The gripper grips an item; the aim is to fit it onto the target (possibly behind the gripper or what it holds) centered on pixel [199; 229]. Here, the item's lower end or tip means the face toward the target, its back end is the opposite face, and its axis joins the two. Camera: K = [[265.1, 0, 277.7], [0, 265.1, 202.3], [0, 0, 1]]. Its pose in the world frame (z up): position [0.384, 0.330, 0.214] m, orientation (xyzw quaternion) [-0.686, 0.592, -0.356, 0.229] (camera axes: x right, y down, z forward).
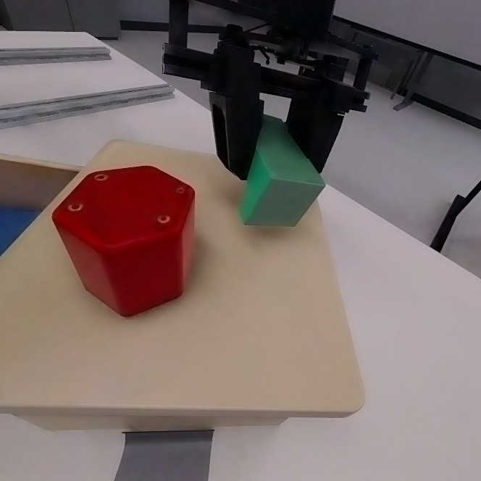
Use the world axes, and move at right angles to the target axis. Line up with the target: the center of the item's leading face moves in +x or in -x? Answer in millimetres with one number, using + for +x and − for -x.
-20.9
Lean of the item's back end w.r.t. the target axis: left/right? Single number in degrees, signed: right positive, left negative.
12.6
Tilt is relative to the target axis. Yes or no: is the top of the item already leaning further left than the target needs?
no
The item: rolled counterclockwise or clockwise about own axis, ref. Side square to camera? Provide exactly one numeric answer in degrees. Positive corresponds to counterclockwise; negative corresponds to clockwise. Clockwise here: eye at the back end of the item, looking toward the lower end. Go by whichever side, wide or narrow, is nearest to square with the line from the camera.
33.1
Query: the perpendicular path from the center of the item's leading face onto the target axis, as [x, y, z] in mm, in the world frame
[-20.9, 23.6, 0.0]
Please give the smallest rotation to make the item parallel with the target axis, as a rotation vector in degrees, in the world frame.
[-12, -3, 0]
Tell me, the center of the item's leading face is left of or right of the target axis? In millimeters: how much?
25.6 mm right
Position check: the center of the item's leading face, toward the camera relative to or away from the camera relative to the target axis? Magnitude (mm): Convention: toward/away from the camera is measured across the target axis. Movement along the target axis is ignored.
18.4 mm away
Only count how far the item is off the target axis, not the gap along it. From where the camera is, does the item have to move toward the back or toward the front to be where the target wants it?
front
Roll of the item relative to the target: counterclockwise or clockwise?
counterclockwise
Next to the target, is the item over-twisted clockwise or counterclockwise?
counterclockwise
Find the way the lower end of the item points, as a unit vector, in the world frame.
[-0.05, 0.22, -0.98]
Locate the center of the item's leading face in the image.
[253, 186]
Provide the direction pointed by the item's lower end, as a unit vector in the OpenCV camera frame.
[-0.42, 0.71, 0.57]
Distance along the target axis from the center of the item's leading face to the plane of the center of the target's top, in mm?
19.4 mm
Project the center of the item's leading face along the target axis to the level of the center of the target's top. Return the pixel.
[248, 211]
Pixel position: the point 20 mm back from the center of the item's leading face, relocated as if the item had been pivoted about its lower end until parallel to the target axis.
[259, 155]
